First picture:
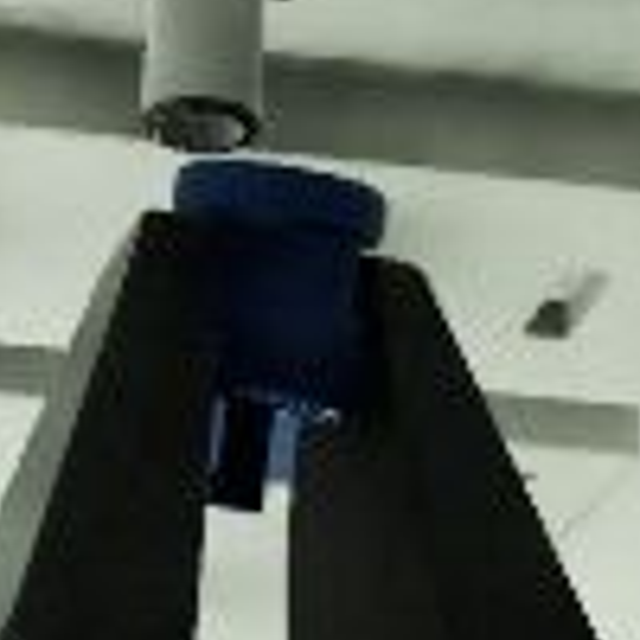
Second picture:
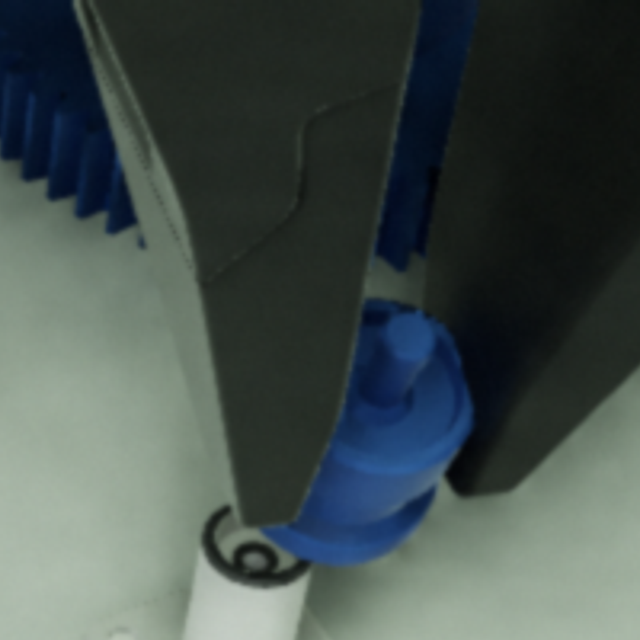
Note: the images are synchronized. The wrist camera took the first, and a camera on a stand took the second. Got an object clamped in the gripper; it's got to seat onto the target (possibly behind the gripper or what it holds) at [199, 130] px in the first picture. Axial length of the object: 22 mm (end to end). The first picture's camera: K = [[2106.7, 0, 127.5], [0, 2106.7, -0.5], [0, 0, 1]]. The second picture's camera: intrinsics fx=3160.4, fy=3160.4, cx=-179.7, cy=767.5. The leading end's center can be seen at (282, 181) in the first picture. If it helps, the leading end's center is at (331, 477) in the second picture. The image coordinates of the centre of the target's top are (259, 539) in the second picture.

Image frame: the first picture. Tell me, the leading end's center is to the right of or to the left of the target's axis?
Right
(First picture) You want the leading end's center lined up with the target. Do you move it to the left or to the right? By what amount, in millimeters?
Left, 5.9 mm
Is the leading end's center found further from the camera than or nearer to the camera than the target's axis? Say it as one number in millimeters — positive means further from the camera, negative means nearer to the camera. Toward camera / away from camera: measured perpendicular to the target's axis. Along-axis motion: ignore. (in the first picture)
0.0
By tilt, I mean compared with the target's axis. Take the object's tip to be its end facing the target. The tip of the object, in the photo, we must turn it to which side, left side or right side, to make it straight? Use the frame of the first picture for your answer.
left
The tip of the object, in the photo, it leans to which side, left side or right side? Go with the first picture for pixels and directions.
right
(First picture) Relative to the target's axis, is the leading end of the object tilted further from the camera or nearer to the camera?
Nearer
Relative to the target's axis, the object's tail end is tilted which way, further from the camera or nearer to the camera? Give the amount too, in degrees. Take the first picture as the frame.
Further, 15°
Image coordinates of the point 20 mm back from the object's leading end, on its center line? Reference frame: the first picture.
(238, 475)
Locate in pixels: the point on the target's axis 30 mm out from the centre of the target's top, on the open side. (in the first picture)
(173, 559)
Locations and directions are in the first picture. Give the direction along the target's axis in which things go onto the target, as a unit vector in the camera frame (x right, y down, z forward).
[0.07, -0.87, 0.49]
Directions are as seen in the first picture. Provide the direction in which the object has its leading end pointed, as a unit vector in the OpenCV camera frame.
[0.16, -0.96, 0.24]
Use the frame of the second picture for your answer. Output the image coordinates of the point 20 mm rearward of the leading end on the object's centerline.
(398, 348)
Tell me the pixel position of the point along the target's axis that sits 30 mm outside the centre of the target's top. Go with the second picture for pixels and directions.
(322, 242)
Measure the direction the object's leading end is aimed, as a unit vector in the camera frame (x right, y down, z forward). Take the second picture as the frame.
[-0.07, 0.35, 0.93]
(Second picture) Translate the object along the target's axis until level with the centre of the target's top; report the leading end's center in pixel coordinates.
(324, 509)
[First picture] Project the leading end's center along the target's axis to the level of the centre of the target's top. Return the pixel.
(284, 135)
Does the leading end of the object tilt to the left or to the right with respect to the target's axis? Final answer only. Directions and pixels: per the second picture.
Left
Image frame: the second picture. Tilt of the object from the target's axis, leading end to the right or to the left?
Left
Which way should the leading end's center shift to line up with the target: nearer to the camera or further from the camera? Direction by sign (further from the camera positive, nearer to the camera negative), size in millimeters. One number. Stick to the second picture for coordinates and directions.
-4.3
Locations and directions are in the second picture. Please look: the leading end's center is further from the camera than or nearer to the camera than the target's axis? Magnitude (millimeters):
Further, 4.3 mm
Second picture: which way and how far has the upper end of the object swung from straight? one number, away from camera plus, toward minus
-15°
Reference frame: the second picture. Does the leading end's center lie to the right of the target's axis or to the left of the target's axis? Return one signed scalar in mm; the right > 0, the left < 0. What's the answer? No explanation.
4.1
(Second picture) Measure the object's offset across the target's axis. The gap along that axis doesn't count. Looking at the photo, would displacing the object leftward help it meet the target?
Yes
